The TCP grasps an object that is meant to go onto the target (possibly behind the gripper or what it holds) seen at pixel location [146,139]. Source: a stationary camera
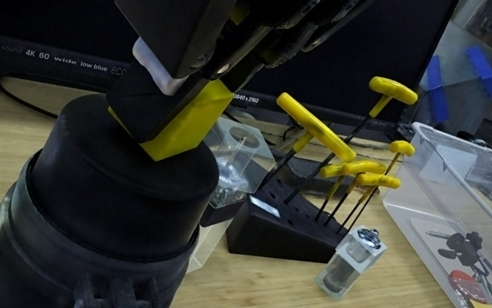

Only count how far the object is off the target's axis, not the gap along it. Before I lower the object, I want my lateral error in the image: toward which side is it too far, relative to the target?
The right.
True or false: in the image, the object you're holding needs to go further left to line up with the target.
True
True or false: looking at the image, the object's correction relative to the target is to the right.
False
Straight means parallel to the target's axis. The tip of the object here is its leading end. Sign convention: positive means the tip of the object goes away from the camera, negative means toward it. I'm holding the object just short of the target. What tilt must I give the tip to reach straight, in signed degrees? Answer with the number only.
-5
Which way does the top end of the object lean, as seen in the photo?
Right
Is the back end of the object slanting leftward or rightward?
It slants rightward.
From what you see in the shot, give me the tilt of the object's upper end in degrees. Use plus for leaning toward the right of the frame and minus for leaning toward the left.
7°
